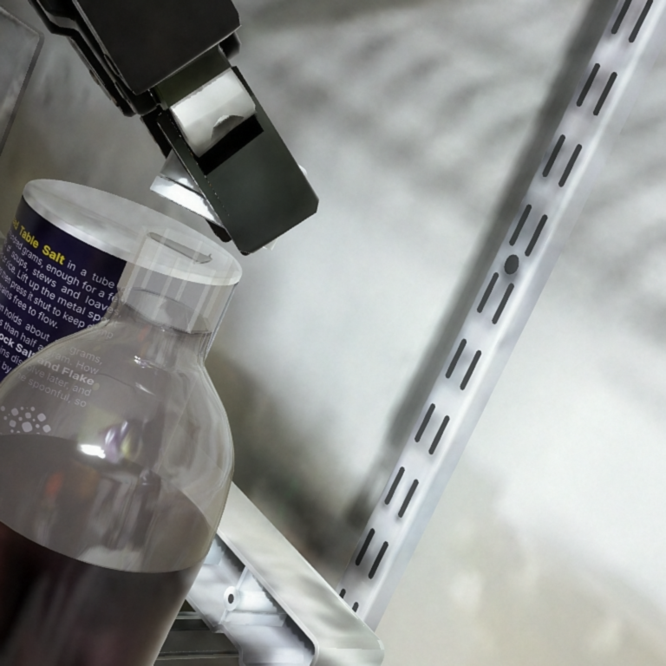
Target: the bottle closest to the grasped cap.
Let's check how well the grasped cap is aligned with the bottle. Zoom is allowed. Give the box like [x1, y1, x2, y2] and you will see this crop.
[90, 180, 290, 380]
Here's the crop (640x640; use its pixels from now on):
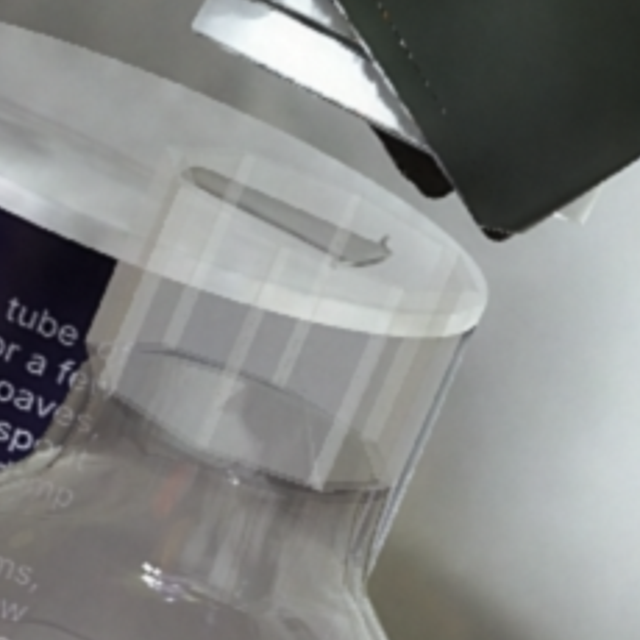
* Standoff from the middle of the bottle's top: 12.3 mm
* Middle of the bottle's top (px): x=323, y=217
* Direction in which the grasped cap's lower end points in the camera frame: [-0.45, 0.89, 0.02]
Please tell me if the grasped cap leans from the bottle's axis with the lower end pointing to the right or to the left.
Left
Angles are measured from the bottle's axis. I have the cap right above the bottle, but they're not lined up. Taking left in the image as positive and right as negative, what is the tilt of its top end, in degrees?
-3.7°
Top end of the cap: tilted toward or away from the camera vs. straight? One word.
away
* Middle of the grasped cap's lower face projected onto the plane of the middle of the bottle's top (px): x=323, y=280
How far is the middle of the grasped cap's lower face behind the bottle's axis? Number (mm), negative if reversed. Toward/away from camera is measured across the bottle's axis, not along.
-17.3
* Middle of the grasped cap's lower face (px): x=386, y=130
